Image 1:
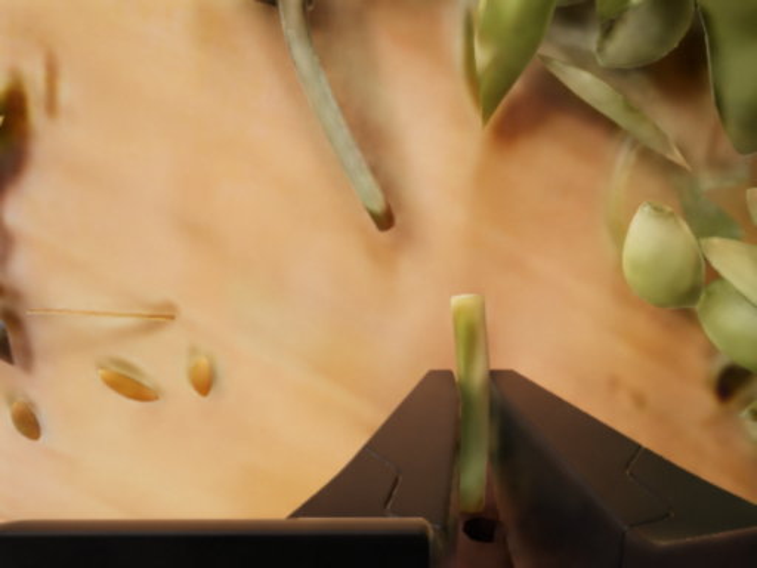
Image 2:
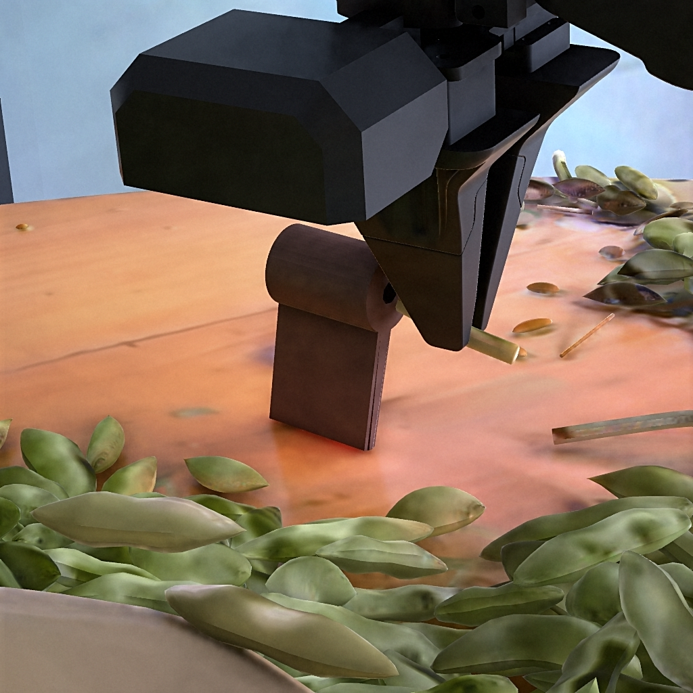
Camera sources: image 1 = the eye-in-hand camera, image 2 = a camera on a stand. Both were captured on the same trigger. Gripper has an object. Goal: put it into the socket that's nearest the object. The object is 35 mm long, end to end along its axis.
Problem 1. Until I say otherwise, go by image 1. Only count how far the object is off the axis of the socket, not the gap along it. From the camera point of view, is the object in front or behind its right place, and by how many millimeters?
Behind, 2.9 mm

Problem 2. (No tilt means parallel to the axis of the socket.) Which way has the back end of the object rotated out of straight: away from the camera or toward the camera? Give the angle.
Away from the camera, 11°

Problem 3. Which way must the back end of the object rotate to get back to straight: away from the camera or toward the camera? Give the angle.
Toward the camera, 11°

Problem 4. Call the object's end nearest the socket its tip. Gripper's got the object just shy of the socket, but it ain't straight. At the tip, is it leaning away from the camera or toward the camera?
Toward

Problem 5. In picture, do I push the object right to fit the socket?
Yes

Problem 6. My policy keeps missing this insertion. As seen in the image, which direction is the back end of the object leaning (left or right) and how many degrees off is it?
Left, 6 degrees

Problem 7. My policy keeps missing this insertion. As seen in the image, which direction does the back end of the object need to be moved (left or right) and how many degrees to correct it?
Right, 6 degrees

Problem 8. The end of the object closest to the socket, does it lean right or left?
It leans right.
